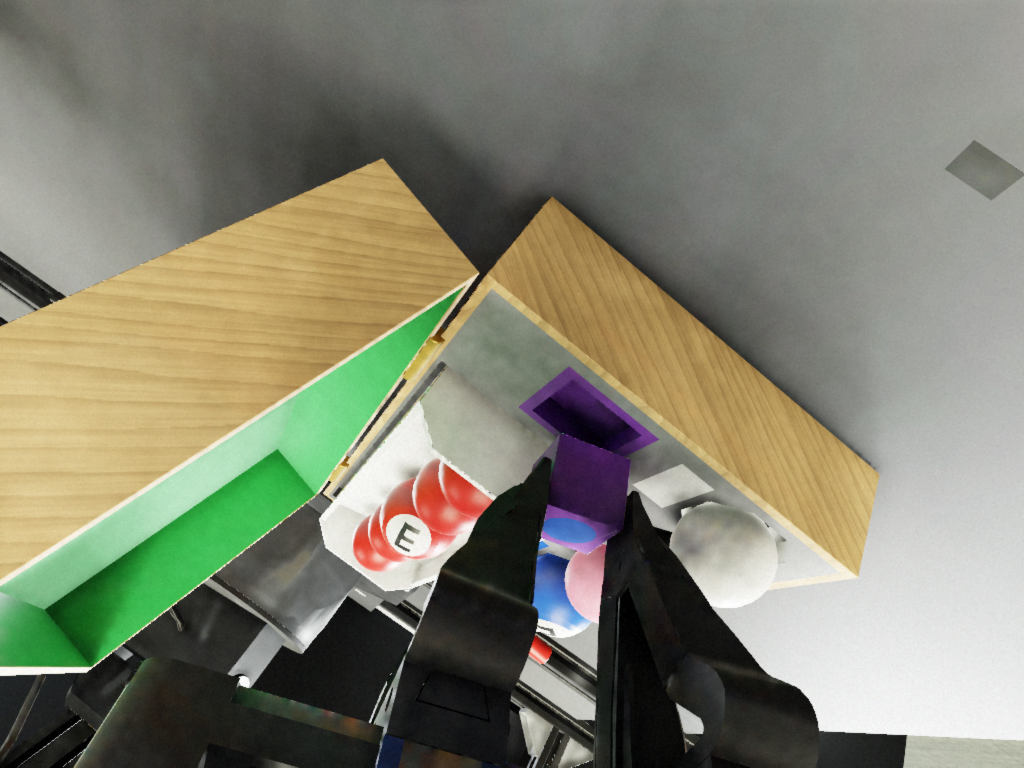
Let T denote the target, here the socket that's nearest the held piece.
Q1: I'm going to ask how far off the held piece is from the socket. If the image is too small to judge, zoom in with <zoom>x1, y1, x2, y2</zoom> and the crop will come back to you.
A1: <zoom>500, 370, 720, 590</zoom>
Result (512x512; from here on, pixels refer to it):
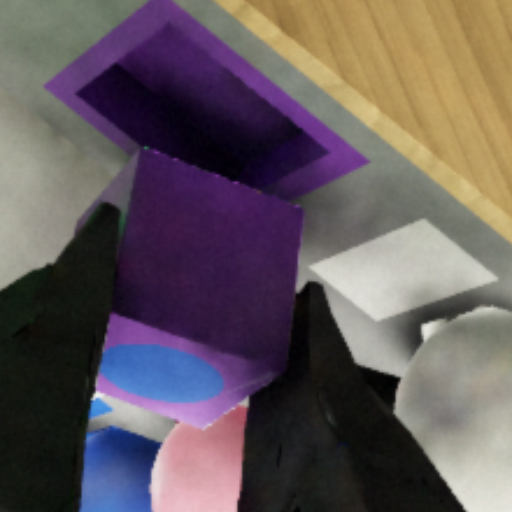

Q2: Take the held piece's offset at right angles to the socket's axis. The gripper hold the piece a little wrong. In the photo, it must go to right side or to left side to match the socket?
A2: Left side

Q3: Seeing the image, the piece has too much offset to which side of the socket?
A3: The right

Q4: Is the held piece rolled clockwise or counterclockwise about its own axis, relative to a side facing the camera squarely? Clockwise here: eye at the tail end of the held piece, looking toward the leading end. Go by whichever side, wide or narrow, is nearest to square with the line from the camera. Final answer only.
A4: Clockwise

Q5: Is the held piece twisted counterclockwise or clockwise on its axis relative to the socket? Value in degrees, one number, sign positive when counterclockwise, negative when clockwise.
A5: +9

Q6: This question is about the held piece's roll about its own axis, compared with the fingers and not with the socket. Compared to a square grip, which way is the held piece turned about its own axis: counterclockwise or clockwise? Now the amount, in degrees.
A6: Clockwise, 2°

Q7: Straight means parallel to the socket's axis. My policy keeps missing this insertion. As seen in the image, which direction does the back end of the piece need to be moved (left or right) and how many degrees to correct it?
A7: Left, 16 degrees

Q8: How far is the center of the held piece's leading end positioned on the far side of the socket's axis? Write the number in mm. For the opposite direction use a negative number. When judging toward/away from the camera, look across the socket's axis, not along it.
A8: +7
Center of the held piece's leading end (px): [187, 213]
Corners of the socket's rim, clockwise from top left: [73, 91], [170, 21], [333, 155], [220, 210]
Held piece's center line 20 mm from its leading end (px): [162, 358]
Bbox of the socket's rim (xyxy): [73, 21, 333, 210]
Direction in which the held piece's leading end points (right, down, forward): [0.21, -0.78, 0.59]
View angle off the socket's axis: 57°
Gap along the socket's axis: 8 mm
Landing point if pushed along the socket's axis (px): [212, 167]
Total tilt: 16°
